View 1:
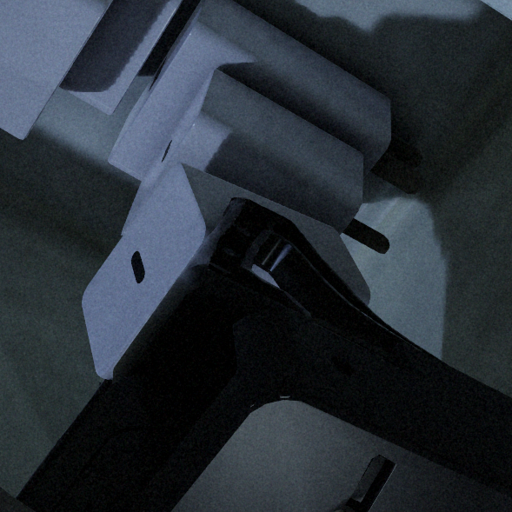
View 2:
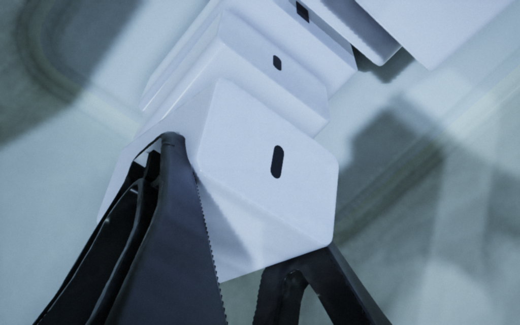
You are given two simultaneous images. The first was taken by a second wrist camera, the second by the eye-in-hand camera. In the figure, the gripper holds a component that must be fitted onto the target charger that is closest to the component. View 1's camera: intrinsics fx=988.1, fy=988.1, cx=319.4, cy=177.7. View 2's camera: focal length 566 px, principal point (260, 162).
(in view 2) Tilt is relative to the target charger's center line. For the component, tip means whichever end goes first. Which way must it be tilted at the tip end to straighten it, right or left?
left
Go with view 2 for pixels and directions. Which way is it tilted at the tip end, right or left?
right
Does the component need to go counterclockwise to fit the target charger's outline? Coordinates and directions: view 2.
Yes
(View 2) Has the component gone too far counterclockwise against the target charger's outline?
No
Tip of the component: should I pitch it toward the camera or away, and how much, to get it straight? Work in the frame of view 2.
Away, 22°
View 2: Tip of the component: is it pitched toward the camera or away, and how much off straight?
Toward, 22°
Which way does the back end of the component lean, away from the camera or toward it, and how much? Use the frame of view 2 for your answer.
Away from the camera, 22 degrees.
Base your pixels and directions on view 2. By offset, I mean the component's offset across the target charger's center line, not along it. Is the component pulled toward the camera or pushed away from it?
pulled
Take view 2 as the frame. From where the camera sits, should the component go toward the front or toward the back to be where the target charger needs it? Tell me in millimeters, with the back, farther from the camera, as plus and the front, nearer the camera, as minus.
+4.5 mm
